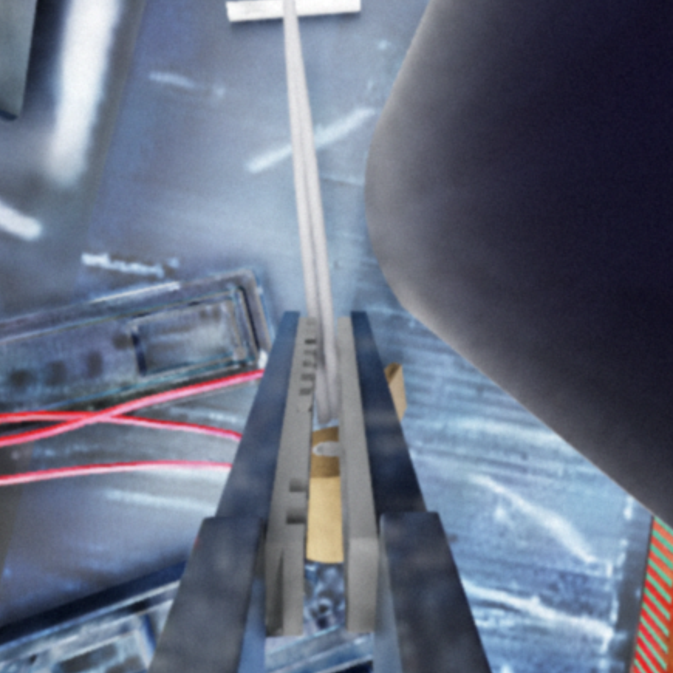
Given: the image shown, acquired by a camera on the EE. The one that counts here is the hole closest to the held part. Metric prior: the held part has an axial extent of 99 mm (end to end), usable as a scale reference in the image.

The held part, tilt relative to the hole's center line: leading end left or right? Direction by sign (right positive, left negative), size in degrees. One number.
-1
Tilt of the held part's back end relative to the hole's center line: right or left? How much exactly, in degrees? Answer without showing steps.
right, 1°
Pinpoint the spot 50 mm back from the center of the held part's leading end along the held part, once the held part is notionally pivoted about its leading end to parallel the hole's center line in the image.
[306, 200]
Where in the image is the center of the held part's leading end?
[330, 421]
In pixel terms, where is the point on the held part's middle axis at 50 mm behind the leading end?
[309, 200]
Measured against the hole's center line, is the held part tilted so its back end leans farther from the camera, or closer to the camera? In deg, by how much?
farther, 1°
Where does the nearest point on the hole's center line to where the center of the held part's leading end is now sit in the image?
[332, 437]
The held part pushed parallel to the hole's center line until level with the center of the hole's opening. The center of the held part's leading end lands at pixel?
[332, 432]
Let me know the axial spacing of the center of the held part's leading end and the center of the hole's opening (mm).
2.3 mm
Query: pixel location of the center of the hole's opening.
[334, 448]
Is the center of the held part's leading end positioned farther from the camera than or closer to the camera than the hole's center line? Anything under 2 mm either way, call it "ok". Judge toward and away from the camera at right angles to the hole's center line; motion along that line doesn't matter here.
farther
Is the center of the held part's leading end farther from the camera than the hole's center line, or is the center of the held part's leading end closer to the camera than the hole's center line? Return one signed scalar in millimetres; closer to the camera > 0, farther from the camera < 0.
-7.7
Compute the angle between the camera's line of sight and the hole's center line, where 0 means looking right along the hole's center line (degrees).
65°
